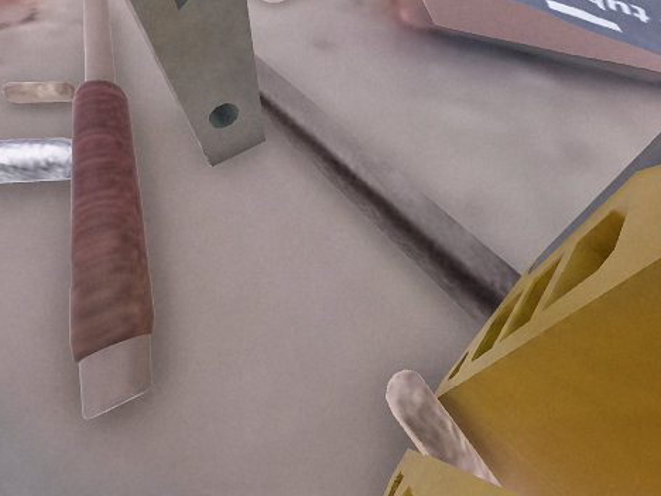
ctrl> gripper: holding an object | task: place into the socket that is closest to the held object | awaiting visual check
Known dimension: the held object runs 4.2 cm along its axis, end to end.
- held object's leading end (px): [401, 386]
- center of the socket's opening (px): [224, 116]
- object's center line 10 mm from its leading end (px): [436, 434]
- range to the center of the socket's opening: 8.2 cm
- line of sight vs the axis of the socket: 48.1°
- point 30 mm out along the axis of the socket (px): [275, 195]
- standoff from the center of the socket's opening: 73 mm
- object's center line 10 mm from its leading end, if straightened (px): [445, 454]
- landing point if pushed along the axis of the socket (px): [228, 120]
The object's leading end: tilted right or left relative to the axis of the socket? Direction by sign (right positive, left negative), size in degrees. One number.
-3.4
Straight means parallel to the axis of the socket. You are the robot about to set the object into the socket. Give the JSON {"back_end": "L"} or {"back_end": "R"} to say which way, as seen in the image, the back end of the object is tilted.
{"back_end": "R"}
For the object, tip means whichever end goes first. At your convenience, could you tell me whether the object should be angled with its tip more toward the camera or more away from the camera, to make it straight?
Away
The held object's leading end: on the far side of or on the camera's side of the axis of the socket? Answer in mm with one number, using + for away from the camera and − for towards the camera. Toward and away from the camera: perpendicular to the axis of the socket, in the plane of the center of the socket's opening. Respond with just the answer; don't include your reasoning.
+3
